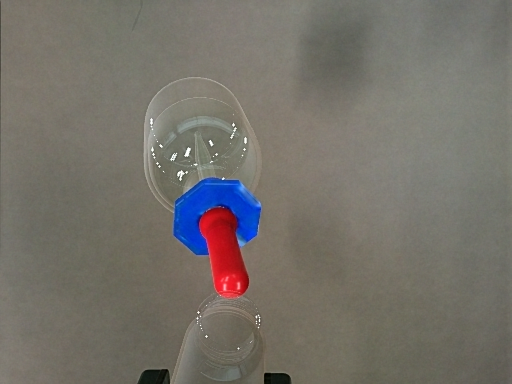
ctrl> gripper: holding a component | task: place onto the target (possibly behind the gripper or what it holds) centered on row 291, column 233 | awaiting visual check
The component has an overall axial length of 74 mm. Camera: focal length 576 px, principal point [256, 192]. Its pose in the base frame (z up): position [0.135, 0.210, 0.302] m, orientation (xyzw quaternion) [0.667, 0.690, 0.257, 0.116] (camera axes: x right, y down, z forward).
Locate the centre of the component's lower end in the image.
[228, 320]
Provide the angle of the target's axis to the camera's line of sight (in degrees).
42 degrees
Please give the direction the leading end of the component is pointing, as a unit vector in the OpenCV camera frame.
[0.02, -0.21, 0.98]
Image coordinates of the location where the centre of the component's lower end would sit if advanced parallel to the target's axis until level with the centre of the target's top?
[226, 309]
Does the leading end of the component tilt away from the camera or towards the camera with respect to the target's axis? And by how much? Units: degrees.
away, 21 degrees
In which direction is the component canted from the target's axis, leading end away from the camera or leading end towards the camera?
away
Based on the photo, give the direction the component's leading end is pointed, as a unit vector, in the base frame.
[0.31, 0.22, -0.93]
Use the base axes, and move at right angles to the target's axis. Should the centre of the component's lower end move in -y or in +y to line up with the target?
+y
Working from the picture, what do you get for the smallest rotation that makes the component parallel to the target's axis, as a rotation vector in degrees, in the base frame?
[-13, 18, 0]
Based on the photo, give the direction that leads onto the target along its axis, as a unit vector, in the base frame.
[0.00, 0.00, -1.00]
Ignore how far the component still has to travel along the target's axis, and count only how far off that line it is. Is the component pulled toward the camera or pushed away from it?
pushed
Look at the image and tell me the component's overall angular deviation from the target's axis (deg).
22 degrees
